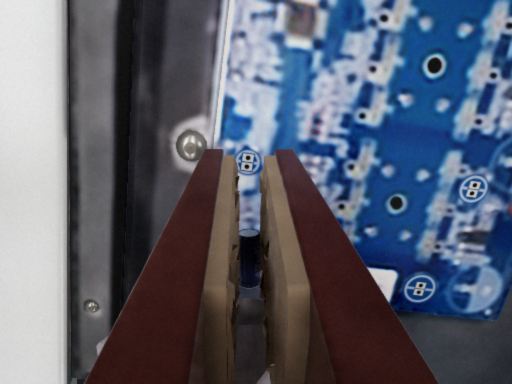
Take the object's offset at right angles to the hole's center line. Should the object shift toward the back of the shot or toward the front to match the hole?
Toward the front
